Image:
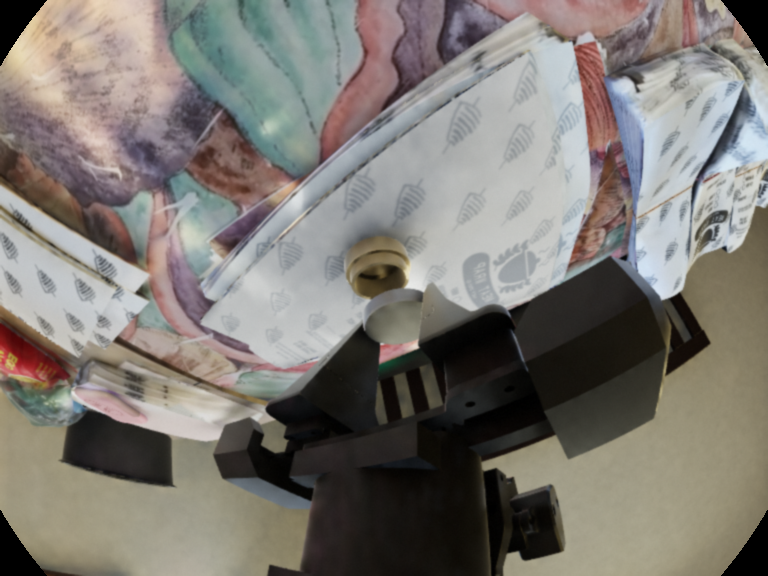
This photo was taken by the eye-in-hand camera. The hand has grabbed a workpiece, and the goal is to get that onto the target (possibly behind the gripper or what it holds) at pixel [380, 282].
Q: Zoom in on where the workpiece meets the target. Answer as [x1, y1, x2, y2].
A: [300, 240, 440, 380]
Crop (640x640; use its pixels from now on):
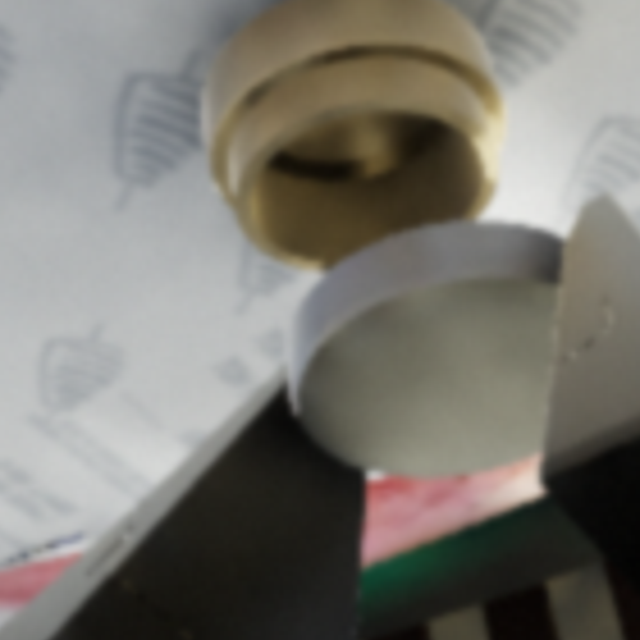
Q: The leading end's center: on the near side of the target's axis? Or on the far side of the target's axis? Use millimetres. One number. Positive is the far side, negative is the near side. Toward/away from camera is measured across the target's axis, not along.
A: 3.6
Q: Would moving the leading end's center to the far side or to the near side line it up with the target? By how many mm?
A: 3.6 mm to the near side
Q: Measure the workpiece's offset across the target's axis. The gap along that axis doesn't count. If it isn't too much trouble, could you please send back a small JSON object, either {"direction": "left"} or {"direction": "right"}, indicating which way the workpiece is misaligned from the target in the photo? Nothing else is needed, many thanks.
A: {"direction": "right"}
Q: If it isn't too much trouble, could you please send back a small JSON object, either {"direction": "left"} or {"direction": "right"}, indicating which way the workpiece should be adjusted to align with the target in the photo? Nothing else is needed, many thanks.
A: {"direction": "left"}
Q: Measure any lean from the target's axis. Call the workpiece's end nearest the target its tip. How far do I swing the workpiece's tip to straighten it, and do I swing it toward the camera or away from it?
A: 6°, toward the camera
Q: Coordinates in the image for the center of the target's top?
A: (368,192)
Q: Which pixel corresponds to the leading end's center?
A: (452,332)
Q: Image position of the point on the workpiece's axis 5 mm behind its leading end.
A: (458,365)
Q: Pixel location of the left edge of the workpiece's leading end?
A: (289,364)
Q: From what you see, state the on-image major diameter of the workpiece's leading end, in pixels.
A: 333
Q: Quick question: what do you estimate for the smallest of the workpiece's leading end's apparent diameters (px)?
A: 204
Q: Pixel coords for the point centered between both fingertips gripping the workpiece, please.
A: (472,292)
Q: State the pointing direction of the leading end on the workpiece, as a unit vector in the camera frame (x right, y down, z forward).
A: [-0.12, -0.72, 0.68]
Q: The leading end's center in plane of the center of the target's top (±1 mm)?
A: no
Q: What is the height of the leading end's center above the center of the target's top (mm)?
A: 20.6
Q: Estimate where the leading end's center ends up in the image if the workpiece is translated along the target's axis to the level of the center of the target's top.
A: (418,198)
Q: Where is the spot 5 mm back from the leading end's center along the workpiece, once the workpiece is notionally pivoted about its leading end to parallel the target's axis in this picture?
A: (460,367)
